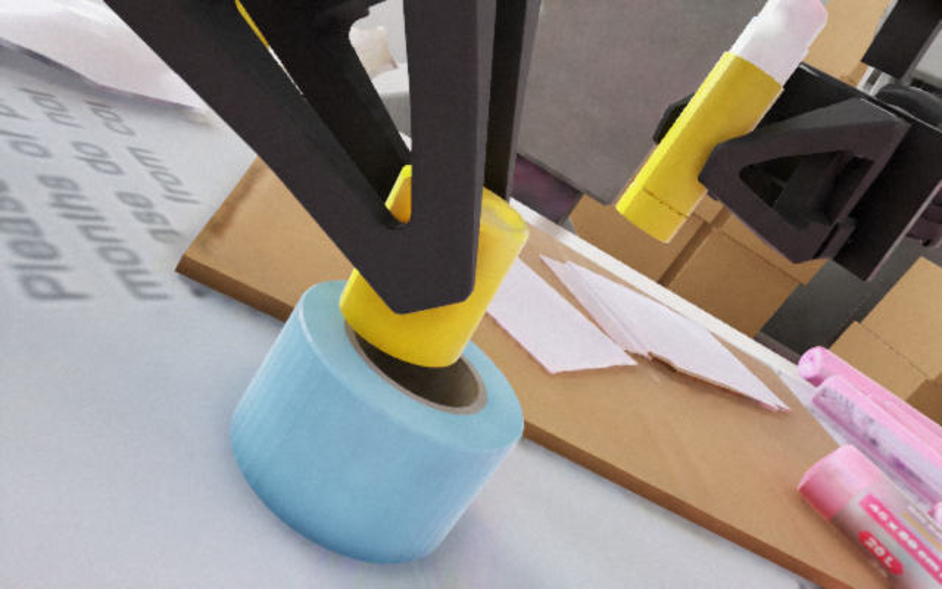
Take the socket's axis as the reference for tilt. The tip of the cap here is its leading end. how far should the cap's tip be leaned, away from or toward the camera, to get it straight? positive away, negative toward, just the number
-3.1°
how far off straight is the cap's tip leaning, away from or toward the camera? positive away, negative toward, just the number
+3.1°
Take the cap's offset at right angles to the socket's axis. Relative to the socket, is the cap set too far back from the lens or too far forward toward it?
Too far back from the lens, 2.6 mm.
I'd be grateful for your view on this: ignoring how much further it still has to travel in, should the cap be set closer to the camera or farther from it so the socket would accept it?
closer
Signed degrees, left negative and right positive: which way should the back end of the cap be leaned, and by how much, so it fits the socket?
+4.6°
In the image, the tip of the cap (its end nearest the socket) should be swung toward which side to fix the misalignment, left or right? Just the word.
left
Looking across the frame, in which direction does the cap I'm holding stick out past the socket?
To the left.
